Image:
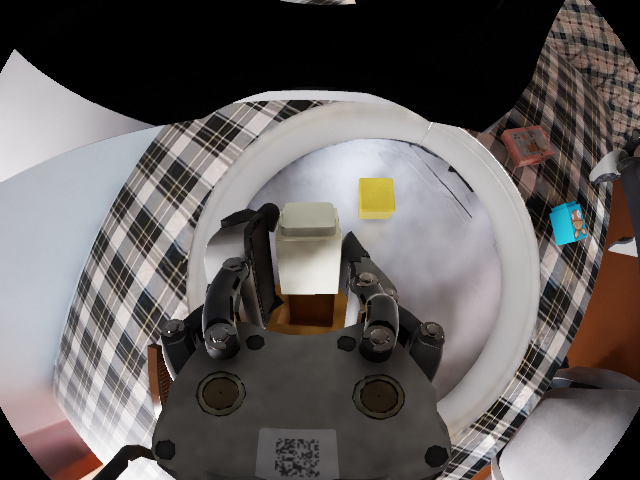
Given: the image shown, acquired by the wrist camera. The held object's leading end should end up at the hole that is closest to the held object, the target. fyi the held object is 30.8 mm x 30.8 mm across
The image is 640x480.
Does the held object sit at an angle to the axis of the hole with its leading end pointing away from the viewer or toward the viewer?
Away
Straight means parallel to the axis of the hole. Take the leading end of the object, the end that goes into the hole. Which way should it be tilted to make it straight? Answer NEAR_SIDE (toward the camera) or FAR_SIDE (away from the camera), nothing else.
NEAR_SIDE
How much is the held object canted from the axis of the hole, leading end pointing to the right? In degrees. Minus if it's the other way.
-0.3
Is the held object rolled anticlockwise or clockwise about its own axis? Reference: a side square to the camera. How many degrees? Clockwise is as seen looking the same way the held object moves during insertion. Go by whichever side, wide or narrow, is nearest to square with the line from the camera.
Clockwise, 1.0°
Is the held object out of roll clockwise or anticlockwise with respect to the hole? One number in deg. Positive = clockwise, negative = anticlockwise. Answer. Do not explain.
-7.2
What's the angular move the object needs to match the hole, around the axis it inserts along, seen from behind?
7.2 degrees clockwise
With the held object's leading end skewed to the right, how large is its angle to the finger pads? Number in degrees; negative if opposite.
0.0
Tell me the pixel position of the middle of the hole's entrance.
(307, 308)
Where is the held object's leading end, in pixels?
(309, 275)
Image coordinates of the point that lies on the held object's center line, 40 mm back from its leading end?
(308, 215)
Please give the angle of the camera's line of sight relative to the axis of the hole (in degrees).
50.4°
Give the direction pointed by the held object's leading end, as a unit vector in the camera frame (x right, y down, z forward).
[-0.01, 0.81, 0.58]
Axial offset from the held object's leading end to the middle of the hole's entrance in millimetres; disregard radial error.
25.5 mm
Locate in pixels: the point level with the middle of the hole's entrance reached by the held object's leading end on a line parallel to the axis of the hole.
(311, 308)
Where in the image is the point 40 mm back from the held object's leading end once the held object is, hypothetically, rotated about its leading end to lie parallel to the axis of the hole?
(307, 209)
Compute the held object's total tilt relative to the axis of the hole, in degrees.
11.7°
